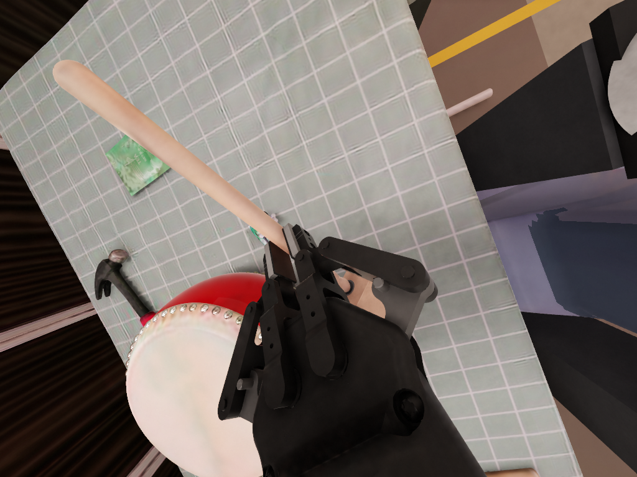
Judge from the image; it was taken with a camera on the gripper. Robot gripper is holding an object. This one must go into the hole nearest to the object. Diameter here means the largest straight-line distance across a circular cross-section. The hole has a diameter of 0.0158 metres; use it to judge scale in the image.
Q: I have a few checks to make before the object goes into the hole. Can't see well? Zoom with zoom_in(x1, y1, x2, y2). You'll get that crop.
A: zoom_in(300, 230, 400, 330)
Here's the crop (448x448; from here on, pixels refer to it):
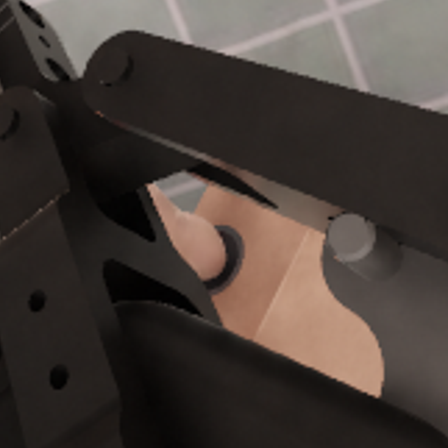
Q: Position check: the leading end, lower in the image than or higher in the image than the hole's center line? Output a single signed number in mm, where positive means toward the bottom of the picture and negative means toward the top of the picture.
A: 0.4
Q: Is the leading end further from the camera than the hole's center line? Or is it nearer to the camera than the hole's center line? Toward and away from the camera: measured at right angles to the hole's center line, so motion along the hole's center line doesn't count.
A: nearer
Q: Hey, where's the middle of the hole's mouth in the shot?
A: (211, 260)
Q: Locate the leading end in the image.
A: (216, 266)
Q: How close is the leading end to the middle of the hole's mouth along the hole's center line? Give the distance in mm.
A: 1.6 mm
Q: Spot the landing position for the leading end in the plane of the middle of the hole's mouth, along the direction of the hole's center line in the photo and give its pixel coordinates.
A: (220, 269)
